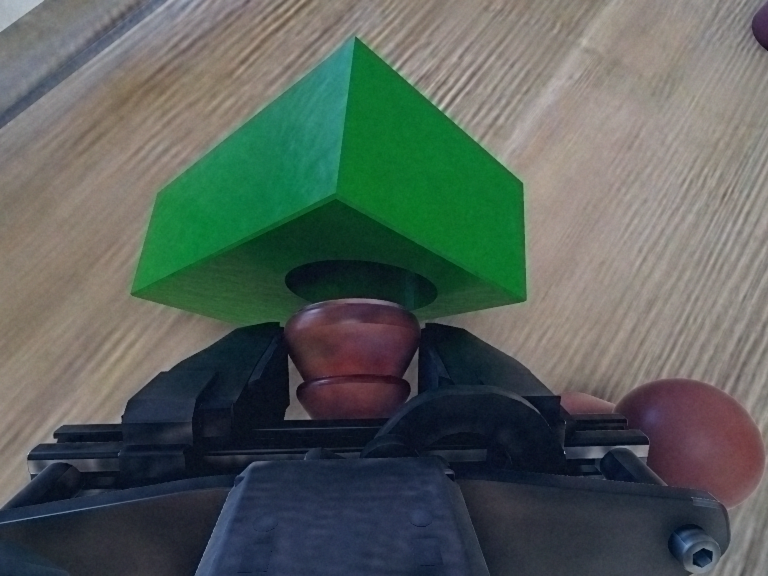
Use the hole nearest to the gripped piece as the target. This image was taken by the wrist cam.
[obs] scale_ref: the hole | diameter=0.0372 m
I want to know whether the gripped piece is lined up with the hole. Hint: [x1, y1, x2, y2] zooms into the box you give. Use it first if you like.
[240, 240, 510, 510]
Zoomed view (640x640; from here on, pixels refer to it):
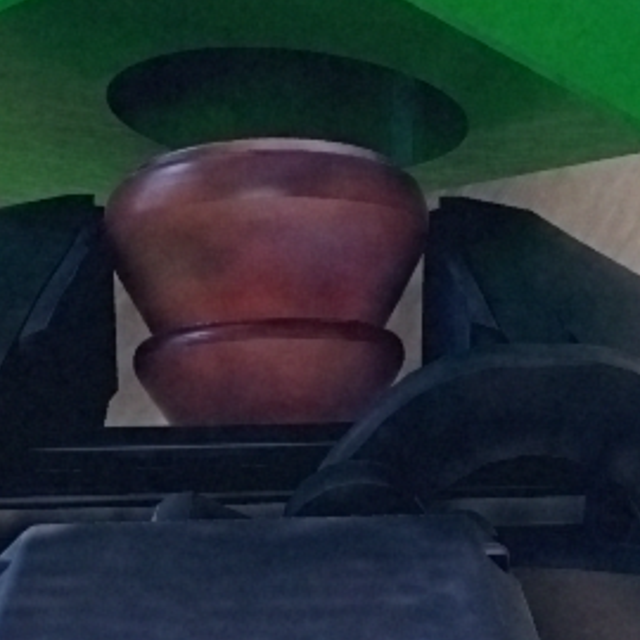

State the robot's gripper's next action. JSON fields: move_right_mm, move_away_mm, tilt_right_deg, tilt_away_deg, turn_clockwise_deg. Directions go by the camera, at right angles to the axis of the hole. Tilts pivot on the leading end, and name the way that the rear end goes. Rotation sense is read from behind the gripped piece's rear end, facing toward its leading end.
{"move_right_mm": 1.7, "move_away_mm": -7.5, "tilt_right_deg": -7, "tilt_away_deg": 0, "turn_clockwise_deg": 0}
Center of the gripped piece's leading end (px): [266, 179]
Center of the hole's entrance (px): [287, 119]
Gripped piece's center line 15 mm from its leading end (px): [269, 318]
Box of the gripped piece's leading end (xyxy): [127, 136, 402, 213]
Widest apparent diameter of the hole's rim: 364 px
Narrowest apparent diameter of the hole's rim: 123 px
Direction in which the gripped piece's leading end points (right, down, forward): [-0.04, -0.94, 0.33]
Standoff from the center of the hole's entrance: 4.4 mm
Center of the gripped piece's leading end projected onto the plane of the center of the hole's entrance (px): [270, 140]
